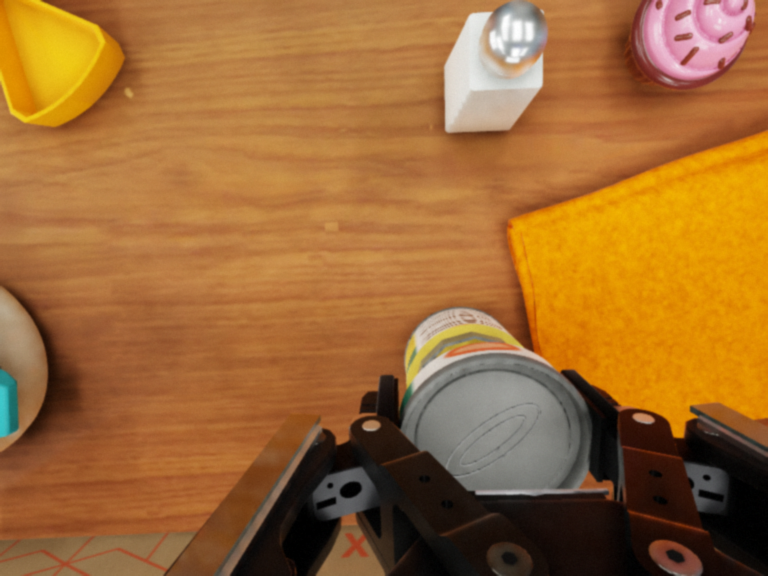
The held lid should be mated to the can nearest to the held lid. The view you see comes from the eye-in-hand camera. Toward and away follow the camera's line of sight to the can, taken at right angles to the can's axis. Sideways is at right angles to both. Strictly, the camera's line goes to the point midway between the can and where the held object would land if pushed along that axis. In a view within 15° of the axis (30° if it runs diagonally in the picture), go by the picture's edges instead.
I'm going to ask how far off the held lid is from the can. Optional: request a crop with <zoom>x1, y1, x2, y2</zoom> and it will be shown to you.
<zoom>370, 270, 670, 570</zoom>
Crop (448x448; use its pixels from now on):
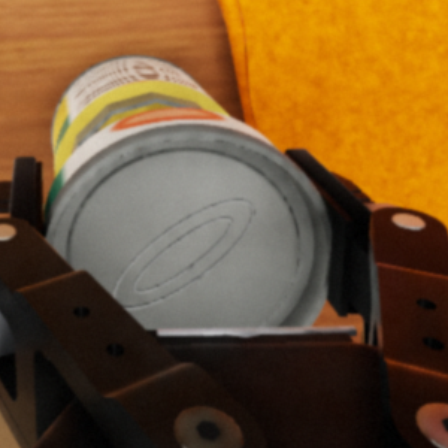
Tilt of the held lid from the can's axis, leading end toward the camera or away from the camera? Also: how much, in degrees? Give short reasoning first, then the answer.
If it were straight, the held lid would be seen about 28° from end-on
It's seen about 33° from end-on
Its tail end leans 33 - 28 = 5° away from the camera, so its leading end points toward the camera
Answer: Toward, 5°
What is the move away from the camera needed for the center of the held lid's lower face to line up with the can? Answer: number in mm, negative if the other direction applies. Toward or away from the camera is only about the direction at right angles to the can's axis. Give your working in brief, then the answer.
Leading end at [173, 231], can at [156, 186]
Gap along the axis ≈ 44.7 mm
Pushed straight on, it lands at [143, 164]
Its miss has a component of 25.3 px toward the camera
Scale that way ≈ 3.09 px/mm
Offset = 25.3 / 3.09 = 8.2 mm
Answer: 8.2
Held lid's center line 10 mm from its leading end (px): [182, 256]
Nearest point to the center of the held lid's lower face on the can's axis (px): [190, 259]
